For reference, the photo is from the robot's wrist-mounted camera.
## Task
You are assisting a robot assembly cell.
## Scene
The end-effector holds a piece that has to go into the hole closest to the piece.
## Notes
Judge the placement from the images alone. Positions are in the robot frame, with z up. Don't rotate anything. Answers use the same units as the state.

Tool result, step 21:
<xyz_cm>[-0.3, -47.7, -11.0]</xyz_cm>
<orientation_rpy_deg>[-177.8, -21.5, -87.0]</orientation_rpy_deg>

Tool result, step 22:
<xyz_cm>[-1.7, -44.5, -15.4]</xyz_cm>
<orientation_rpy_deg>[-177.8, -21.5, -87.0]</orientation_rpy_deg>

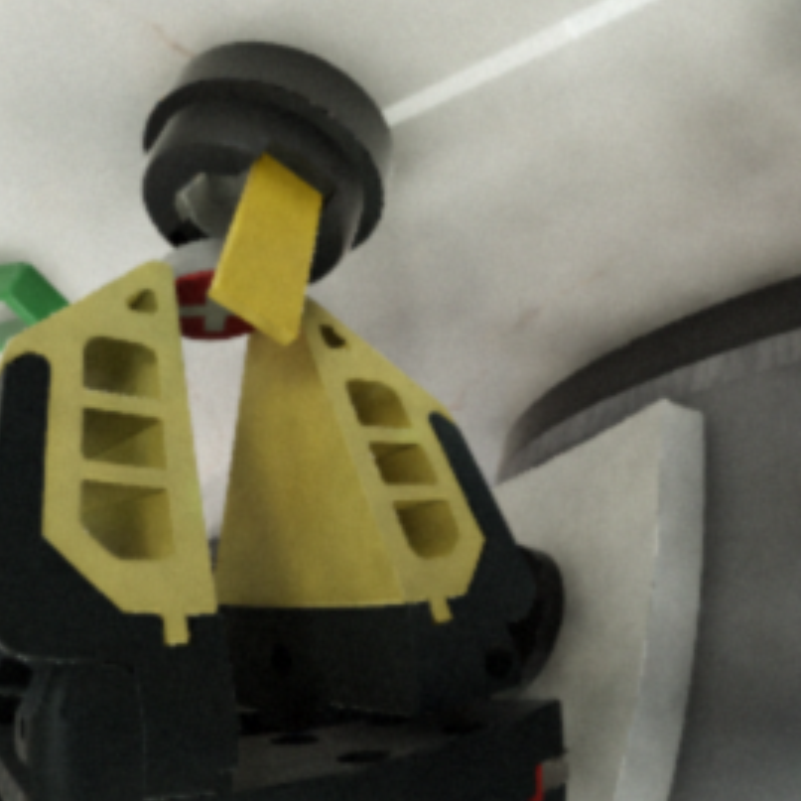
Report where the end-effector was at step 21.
[-0.3, -47.7, -11.0]
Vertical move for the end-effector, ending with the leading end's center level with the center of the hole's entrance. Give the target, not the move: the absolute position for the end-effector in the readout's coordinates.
[-1.7, -44.5, -16.5]
